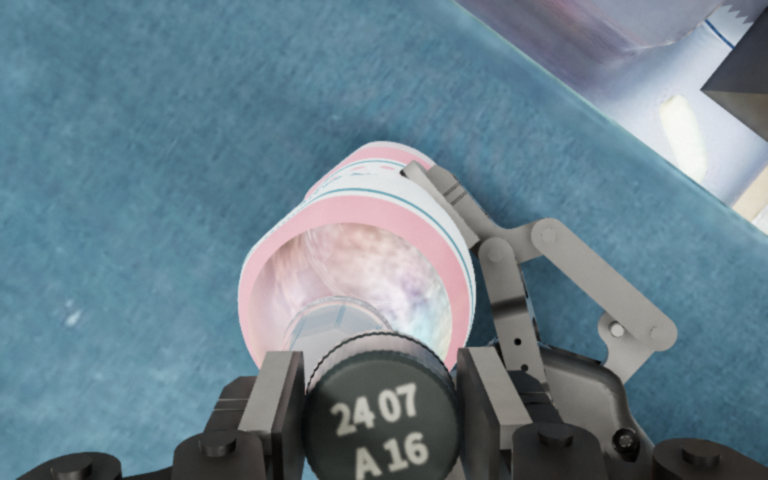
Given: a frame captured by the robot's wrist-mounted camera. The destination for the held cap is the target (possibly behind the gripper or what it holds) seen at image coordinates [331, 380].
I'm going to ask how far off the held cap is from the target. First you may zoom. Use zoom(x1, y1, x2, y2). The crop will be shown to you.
zoom(210, 110, 580, 480)
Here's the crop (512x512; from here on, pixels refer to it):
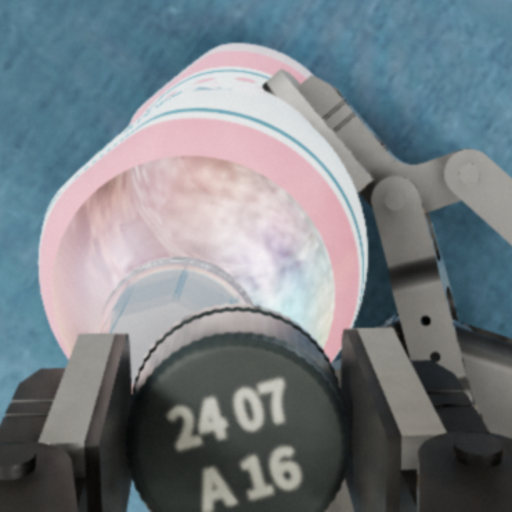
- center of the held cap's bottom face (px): (236, 405)
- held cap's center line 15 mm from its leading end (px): (238, 438)
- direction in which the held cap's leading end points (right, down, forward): [-0.02, -0.08, 1.00]
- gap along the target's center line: 5 mm
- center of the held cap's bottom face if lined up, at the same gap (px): (164, 385)
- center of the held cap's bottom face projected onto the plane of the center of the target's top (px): (237, 393)

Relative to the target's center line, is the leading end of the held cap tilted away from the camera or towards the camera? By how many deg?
away, 8°

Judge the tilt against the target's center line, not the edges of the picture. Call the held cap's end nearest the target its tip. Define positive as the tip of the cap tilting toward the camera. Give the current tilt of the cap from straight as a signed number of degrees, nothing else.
-8

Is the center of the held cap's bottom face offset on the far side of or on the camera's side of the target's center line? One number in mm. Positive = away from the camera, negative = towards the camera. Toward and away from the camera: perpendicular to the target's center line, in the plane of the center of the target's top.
1

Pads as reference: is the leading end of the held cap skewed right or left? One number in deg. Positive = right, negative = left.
0

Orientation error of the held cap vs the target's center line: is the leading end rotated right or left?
left

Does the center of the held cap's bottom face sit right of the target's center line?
yes

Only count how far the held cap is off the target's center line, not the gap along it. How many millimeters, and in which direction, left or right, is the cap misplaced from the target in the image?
11 mm, right
